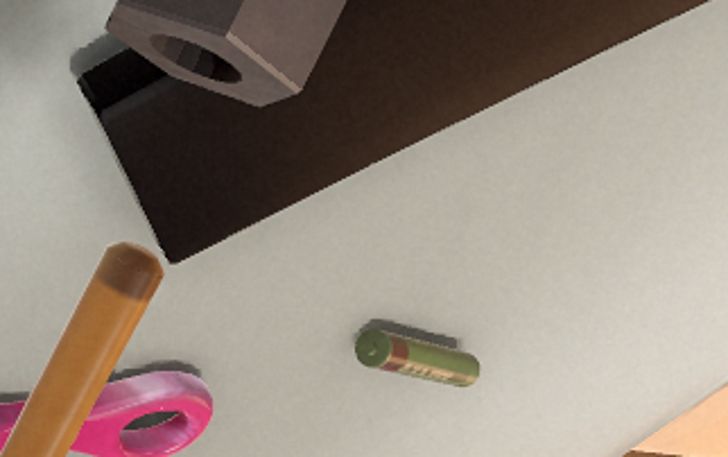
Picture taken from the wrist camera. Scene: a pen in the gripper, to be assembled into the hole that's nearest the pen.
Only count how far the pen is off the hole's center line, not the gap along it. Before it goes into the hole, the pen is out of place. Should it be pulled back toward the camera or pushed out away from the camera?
Pulled back

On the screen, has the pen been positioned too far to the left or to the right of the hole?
It has been positioned too far to the right.

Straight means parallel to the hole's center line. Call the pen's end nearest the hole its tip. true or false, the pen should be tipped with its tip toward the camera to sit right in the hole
false

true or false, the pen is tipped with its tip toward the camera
true

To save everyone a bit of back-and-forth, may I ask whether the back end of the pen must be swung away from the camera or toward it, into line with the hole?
Toward
